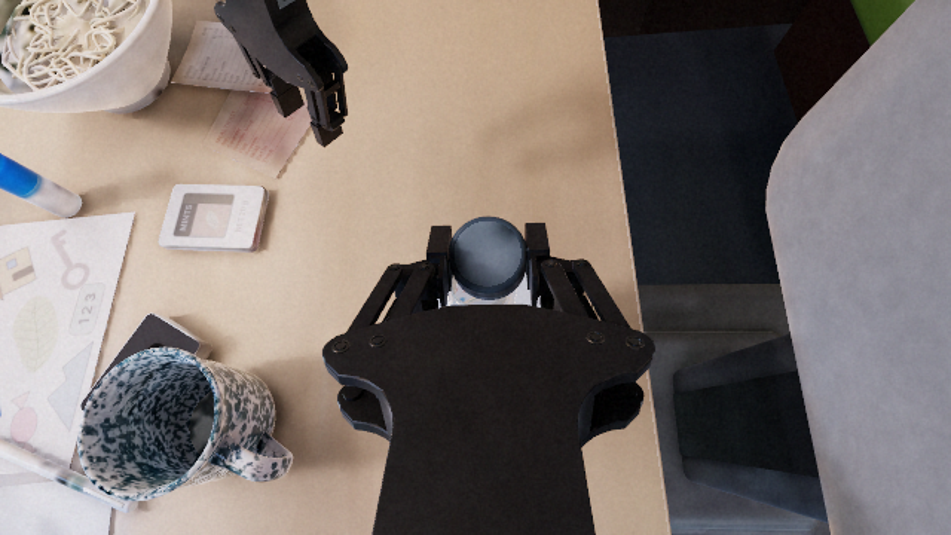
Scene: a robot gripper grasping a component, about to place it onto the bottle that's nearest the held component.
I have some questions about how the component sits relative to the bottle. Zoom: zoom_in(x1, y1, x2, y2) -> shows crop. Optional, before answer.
zoom_in(420, 200, 570, 350)
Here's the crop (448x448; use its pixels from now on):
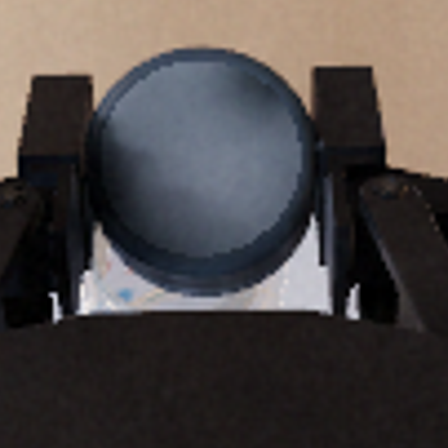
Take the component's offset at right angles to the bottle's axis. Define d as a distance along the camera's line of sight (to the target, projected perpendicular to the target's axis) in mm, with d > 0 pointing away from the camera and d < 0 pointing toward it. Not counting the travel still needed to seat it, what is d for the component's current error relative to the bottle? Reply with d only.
4.7
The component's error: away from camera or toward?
Away from the camera.
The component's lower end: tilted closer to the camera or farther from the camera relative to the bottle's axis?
Farther
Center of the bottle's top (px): (172, 239)
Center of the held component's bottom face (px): (205, 187)
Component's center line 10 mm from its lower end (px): (202, 170)
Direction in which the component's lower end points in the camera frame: [0.07, 0.21, 0.98]
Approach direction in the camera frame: [0.06, 0.31, 0.95]
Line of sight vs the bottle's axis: 17.1°
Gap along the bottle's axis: 6.2 mm
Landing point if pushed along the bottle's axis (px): (206, 201)
